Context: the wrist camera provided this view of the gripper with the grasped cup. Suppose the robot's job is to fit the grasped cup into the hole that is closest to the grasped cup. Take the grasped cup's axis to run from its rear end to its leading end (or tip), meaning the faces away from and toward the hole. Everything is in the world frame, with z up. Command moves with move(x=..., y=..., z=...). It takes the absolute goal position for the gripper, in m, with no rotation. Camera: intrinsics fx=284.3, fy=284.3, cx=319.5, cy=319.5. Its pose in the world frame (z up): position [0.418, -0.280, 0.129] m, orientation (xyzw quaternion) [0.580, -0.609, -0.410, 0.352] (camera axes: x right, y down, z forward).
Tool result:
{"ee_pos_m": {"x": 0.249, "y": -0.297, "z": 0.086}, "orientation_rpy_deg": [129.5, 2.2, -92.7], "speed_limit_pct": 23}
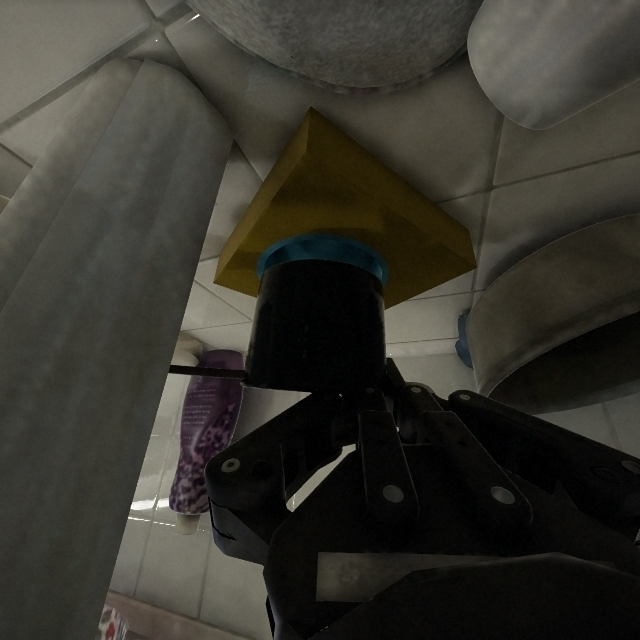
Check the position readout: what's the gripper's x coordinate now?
0.249

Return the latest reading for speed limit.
23%
